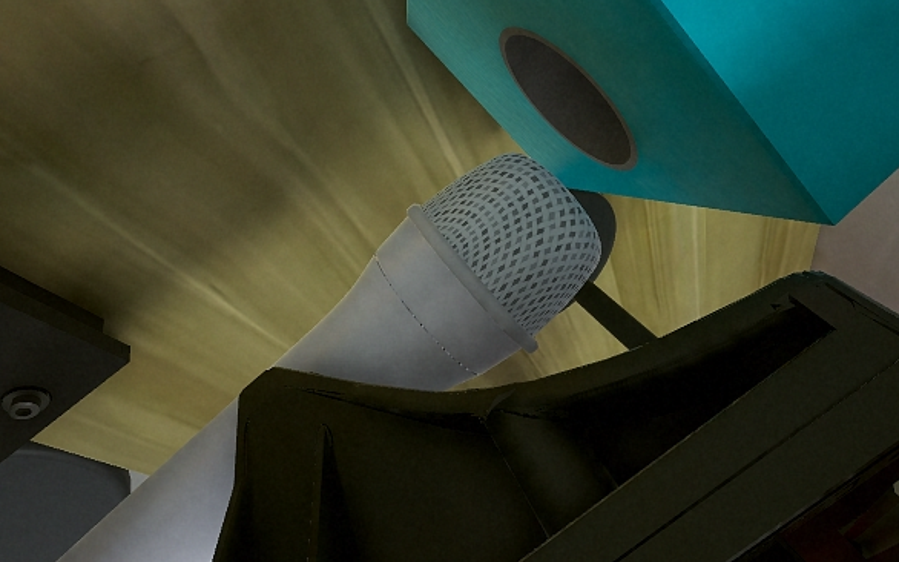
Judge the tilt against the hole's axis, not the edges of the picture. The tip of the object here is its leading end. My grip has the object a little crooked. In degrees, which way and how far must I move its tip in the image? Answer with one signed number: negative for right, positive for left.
4.4°
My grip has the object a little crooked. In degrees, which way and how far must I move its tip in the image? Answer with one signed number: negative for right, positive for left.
4.4°
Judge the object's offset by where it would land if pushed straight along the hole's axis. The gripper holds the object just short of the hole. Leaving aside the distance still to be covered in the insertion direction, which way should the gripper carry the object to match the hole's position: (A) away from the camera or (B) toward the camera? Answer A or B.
A
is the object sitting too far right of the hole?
yes
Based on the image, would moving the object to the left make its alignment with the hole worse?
No
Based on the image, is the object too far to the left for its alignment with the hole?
No
